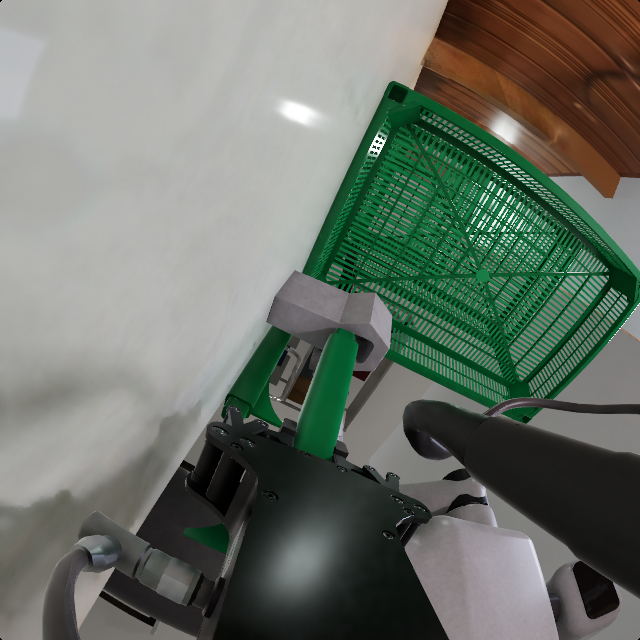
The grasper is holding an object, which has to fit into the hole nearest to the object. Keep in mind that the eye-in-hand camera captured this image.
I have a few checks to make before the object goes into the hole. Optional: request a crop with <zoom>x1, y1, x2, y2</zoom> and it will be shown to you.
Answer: <zoom>270, 290, 420, 440</zoom>
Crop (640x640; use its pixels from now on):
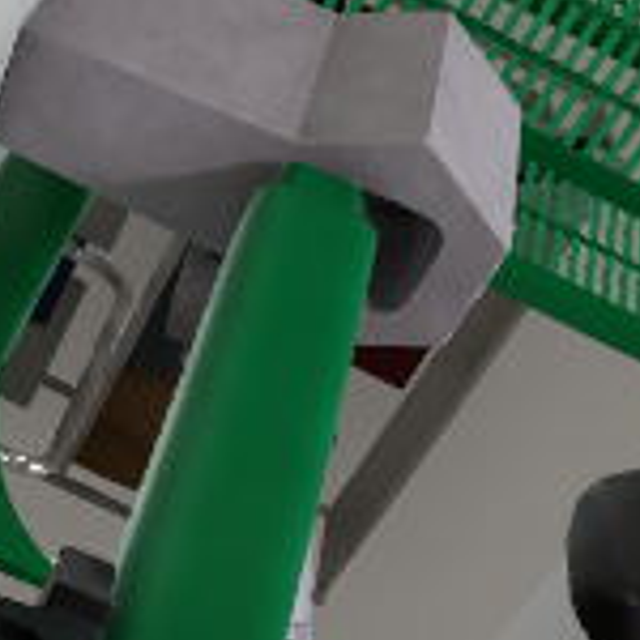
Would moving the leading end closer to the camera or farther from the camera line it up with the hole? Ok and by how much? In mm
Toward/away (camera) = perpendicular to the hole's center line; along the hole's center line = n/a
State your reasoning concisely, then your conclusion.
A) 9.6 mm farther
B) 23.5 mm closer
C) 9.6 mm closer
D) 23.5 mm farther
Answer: Leading end at [313, 202], hole at [362, 249]
Gap along the axis ≈ 2.3 mm
Pushed straight in, it lands at [315, 195]
Its miss has a component of 40.4 px closer to the camera
Scale that way ≈ 4.23 px/mm
Offset = 40.4 / 4.23 = 9.6 mm
Final answer: A
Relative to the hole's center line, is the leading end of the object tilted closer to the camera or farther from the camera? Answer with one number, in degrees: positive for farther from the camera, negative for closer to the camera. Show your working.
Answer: If it were straight, the object would be seen about 36° from end-on
It's seen about 36° from end-on
Its back end leans 36 - 36 = 0°
Final answer: 0
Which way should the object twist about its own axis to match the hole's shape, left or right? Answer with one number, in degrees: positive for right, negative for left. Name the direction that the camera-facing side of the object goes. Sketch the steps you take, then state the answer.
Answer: Across its leading end, its midline runs from [273, 185] to [353, 220]
Matched to the hole, that would run from [274, 184] to [352, 220]
So it's rolled about 1° left
Final answer: 1
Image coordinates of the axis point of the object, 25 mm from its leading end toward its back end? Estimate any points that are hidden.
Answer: [289, 286]
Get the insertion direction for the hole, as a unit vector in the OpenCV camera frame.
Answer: [0.23, -0.52, 0.82]
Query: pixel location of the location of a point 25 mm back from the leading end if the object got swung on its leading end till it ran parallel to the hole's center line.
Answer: [288, 285]
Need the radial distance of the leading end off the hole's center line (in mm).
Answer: 14.7
